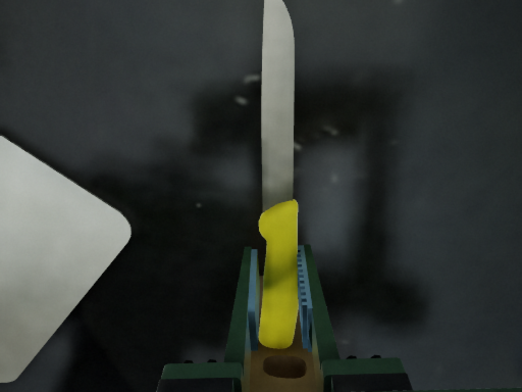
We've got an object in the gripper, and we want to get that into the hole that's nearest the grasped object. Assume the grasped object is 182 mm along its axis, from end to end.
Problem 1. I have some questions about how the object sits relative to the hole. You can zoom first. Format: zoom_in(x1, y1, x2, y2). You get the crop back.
zoom_in(180, 182, 390, 392)
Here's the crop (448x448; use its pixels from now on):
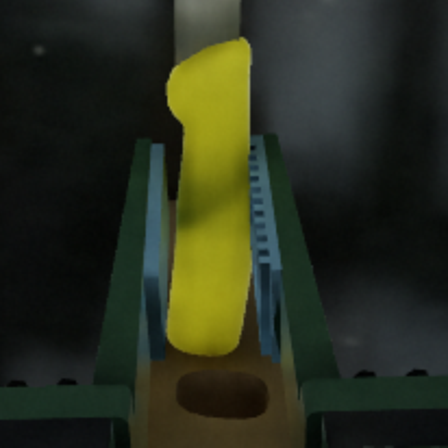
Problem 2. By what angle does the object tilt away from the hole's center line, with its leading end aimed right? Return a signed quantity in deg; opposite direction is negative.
0
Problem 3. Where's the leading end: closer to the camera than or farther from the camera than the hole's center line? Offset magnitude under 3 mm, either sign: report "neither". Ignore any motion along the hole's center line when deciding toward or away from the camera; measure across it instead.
farther
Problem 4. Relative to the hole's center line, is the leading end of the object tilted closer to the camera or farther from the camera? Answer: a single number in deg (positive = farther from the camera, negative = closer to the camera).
0
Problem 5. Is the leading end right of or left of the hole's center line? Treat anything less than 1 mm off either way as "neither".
left
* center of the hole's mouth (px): (222, 393)
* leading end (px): (205, 348)
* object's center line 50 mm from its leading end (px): (212, 200)
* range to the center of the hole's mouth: 24.1 cm
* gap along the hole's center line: 1.0 mm
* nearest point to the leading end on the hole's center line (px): (222, 391)
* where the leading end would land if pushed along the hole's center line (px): (205, 351)
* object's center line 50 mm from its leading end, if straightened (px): (211, 201)
